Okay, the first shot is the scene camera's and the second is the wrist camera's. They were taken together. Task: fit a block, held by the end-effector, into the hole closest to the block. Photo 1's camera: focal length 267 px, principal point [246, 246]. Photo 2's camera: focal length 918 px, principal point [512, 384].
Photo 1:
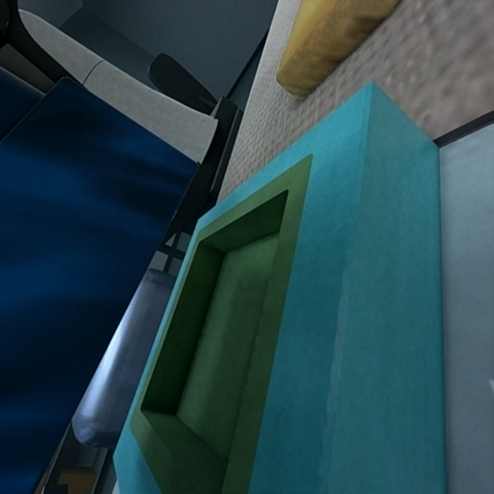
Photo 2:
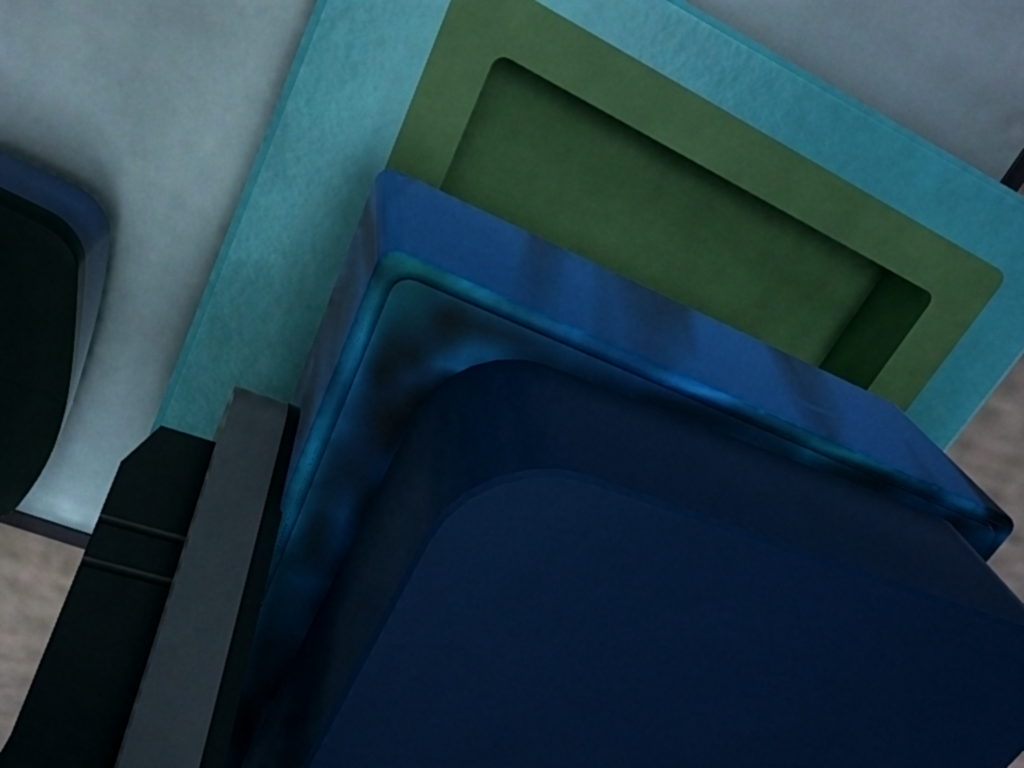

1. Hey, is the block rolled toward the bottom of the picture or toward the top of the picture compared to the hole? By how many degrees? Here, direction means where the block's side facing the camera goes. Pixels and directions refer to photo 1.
Up, 0.5 degrees
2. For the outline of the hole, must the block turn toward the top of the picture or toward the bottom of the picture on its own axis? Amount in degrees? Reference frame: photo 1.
Down, 0.5 degrees
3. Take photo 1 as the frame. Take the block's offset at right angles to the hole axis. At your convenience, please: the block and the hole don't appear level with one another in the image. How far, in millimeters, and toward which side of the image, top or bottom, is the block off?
Toward the bottom, 10.1 mm
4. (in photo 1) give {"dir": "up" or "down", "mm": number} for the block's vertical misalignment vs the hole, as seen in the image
{"dir": "down", "mm": 10.1}
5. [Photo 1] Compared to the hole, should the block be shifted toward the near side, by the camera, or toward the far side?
Toward the far side, 9.7 mm.
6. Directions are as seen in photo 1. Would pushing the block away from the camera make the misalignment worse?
No
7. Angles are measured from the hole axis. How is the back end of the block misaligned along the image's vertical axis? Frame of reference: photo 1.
Tilted up
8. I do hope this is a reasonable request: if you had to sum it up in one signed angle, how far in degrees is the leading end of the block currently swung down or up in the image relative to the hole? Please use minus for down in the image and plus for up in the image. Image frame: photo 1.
-4.4°
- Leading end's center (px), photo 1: [98, 330]
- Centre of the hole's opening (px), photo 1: [201, 318]
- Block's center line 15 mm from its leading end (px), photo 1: [27, 306]
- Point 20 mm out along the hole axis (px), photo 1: [140, 299]
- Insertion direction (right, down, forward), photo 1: [0.83, 0.39, 0.41]
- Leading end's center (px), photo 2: [536, 519]
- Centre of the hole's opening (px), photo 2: [610, 388]
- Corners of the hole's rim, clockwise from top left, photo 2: [499, 55], [941, 288], [692, 631], [297, 484]
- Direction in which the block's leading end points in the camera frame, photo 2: [-0.14, -0.47, 0.87]
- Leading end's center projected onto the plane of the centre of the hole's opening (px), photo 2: [518, 413]
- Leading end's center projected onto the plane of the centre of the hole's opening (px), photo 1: [202, 356]
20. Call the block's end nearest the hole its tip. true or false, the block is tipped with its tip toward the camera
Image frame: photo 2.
true
